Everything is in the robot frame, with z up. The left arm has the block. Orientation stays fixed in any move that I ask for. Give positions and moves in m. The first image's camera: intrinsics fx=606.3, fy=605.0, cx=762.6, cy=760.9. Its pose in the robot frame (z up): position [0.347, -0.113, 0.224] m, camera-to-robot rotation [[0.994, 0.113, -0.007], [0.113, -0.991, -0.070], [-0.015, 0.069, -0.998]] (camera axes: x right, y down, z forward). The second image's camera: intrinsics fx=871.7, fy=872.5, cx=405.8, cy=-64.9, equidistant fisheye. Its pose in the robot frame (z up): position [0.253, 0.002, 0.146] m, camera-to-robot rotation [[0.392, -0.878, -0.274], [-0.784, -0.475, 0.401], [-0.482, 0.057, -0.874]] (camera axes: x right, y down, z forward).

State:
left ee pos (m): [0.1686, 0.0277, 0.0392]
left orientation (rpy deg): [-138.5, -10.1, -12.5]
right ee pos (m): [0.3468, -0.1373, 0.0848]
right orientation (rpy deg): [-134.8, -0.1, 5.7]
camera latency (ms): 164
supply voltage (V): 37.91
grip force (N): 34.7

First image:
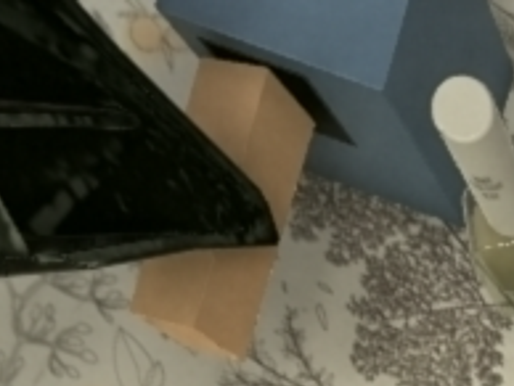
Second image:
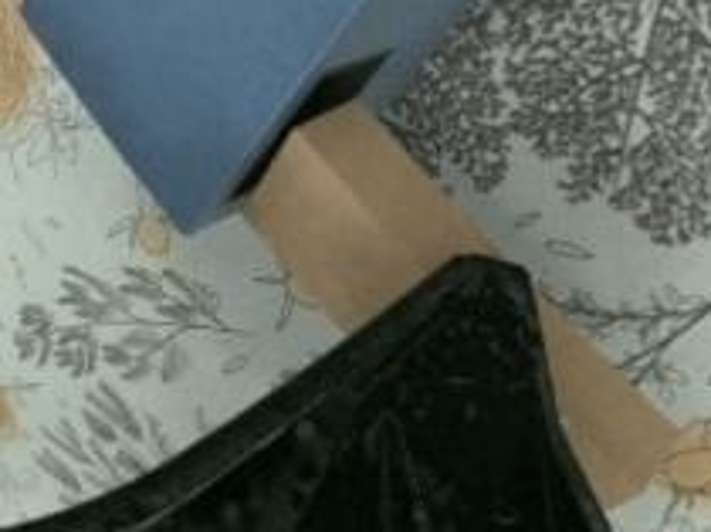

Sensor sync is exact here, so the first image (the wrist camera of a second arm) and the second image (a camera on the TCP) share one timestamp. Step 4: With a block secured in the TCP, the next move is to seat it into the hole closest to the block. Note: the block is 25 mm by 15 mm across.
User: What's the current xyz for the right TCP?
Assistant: [0.3468, -0.1373, 0.0848]
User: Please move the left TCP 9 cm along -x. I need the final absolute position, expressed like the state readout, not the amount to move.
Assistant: [0.0786, 0.0277, 0.0392]
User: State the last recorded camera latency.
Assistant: 164 ms
